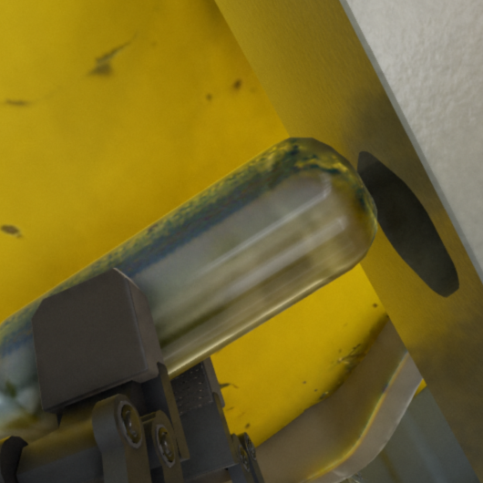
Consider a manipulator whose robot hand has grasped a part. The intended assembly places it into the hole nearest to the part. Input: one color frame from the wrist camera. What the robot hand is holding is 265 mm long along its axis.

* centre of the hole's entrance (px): [402, 225]
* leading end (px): [354, 181]
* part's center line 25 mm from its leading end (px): [241, 252]
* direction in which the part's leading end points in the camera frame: [0.84, -0.54, -0.09]
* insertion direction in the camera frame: [0.86, -0.51, -0.10]
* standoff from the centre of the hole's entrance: 1.5 mm
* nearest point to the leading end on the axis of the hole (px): [394, 229]
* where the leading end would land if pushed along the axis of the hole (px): [361, 177]

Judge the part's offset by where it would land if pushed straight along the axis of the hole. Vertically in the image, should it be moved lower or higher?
Lower

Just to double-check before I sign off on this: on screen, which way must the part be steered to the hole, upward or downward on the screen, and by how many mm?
Downward, 11.1 mm

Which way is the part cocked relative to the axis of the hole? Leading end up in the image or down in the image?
up

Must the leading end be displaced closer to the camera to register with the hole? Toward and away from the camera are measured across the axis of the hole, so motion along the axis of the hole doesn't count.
yes

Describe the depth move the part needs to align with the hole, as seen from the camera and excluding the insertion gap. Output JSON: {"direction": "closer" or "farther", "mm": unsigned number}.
{"direction": "closer", "mm": 6.6}

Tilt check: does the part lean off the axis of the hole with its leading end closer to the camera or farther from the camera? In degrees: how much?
0°
